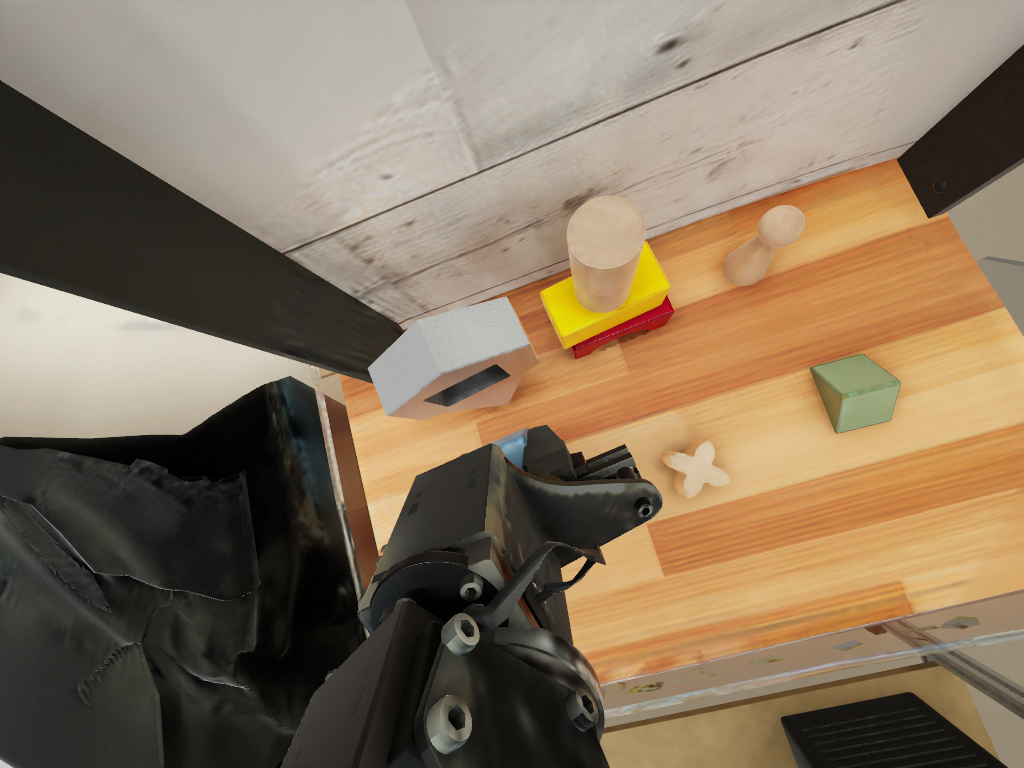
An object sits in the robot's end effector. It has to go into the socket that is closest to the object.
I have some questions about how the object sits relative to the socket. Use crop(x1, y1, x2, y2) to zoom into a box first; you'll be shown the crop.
crop(430, 330, 590, 490)
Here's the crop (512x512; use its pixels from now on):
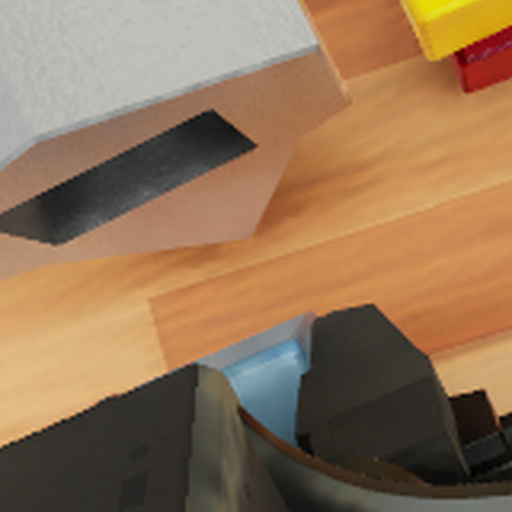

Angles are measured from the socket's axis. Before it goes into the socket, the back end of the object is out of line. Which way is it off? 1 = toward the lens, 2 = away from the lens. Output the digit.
2

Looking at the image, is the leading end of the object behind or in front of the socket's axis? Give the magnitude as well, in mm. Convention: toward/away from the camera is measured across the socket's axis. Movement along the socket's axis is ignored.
behind, 4.9 mm

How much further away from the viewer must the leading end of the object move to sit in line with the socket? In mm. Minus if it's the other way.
-4.9

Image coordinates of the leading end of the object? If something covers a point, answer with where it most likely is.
[207, 362]

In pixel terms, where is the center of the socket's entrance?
[127, 183]

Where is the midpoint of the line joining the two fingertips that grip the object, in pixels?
[244, 418]

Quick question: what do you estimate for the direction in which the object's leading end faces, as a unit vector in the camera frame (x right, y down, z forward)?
[-0.41, -0.91, 0.01]

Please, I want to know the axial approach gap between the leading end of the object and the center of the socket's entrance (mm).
26.7 mm

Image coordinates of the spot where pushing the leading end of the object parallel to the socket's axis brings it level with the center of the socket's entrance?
[130, 191]

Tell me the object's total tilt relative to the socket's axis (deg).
11 deg
